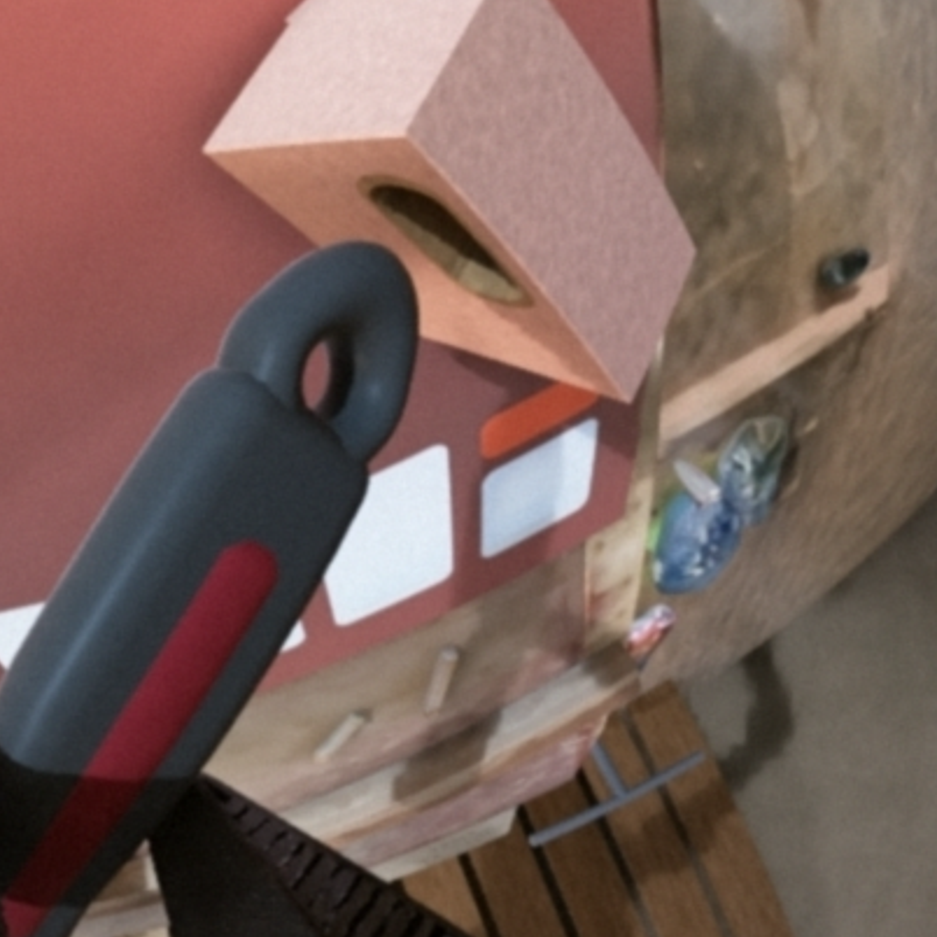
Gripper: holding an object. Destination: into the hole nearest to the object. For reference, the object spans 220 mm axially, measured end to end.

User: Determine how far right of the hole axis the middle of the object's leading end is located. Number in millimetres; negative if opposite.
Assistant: -7.3
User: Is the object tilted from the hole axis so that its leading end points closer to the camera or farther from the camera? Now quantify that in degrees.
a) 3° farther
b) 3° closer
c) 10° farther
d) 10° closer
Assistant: c
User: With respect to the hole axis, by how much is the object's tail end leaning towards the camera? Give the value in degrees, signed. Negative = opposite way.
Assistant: 10
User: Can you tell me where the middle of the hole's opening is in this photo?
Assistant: (448, 245)
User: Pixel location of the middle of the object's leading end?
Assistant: (385, 251)
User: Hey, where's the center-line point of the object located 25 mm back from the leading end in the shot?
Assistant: (301, 405)
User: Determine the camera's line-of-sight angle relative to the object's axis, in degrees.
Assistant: 63
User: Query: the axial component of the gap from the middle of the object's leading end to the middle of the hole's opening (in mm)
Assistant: 5.8
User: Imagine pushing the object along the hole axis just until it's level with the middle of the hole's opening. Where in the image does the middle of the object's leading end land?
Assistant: (404, 218)
